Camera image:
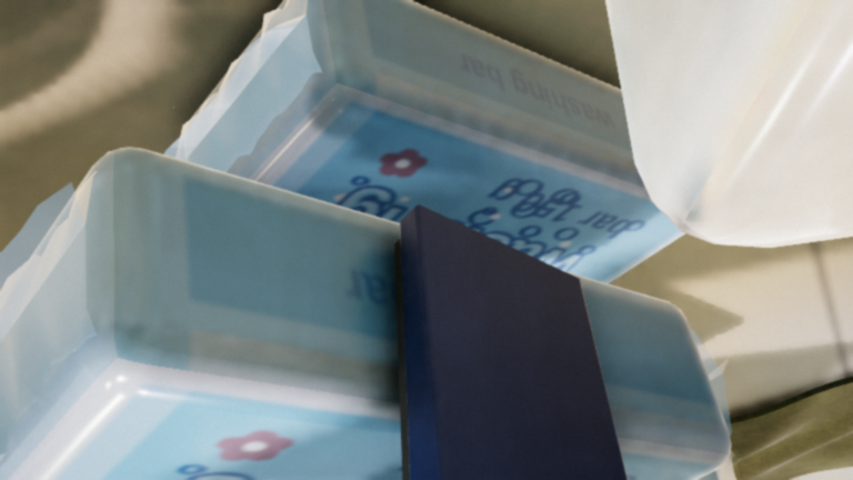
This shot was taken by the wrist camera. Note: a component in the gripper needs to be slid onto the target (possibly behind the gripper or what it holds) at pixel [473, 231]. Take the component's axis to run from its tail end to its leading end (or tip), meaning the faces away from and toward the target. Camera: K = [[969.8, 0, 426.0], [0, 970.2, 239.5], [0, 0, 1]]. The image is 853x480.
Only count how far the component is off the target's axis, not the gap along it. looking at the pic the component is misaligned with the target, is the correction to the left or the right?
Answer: to the right
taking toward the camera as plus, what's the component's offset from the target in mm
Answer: +32.7 mm
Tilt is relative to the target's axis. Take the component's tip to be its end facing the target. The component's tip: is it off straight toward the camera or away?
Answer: Away, by 3.5°.
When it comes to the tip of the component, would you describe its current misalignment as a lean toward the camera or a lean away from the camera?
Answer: Away
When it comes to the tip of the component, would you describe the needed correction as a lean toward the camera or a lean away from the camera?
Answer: Toward
